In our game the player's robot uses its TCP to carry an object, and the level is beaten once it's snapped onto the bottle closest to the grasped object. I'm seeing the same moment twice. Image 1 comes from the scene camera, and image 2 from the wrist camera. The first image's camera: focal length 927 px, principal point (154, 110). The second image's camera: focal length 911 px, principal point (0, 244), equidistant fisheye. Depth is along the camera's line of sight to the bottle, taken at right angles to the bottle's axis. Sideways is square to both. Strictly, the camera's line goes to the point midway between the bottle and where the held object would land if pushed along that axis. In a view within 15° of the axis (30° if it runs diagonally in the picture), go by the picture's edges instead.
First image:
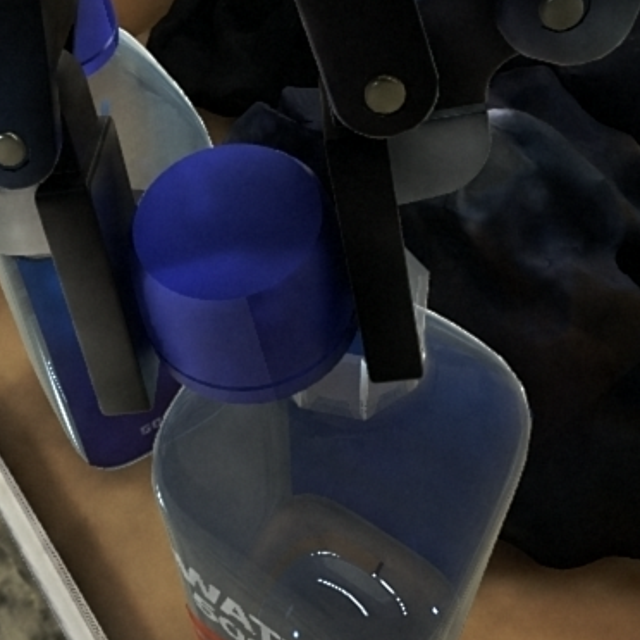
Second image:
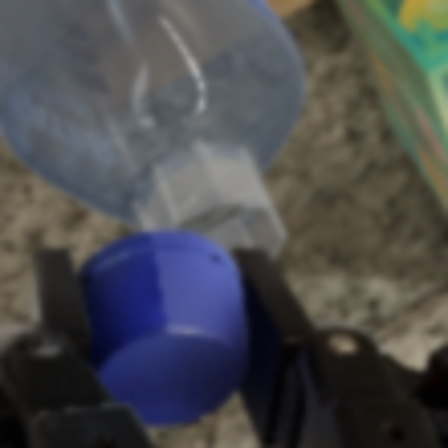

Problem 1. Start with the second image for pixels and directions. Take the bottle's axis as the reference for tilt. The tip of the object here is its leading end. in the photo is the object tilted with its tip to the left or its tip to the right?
right
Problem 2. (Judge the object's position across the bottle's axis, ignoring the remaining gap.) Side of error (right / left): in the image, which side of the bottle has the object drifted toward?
Left
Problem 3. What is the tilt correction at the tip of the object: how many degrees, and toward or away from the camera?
2° toward the camera
